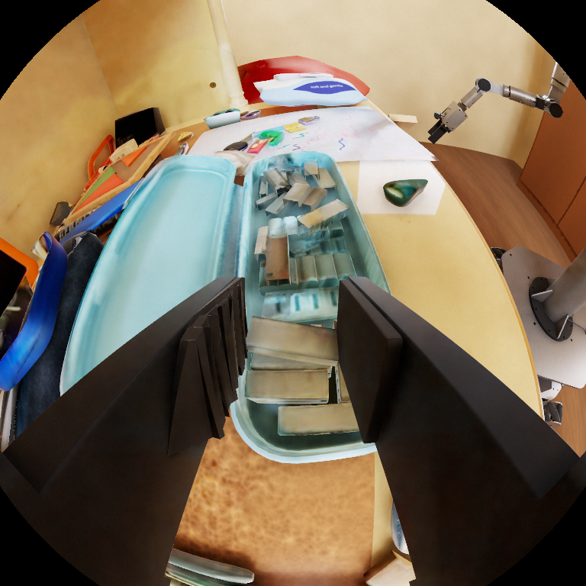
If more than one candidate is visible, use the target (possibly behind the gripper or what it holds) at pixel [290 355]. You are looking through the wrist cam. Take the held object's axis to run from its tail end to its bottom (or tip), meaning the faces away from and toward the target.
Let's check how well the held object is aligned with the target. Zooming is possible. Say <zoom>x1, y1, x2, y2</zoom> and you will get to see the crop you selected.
<zoom>210, 280, 390, 460</zoom>
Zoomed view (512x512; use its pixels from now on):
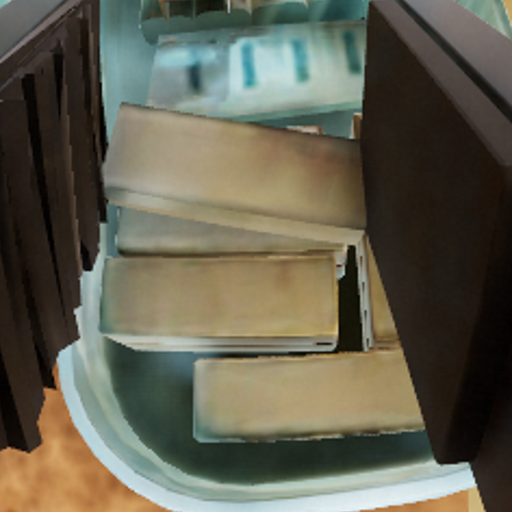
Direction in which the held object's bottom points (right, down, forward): [0.00, 0.56, 0.83]
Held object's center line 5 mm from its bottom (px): (237,169)
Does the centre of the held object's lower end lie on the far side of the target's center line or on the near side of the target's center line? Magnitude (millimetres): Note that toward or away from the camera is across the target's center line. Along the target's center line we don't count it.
Far side, 0.9 mm
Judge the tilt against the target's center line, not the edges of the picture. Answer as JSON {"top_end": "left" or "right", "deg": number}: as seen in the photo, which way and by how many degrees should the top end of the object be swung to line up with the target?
{"top_end": "left", "deg": 7}
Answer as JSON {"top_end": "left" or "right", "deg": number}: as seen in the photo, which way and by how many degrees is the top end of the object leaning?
{"top_end": "right", "deg": 7}
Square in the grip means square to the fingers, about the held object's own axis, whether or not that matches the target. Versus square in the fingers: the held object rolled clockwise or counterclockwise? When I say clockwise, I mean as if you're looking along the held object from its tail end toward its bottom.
Clockwise
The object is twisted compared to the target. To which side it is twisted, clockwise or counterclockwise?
Clockwise
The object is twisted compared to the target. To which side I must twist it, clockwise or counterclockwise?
Counterclockwise
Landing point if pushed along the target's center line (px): (244,202)
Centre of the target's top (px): (228,214)
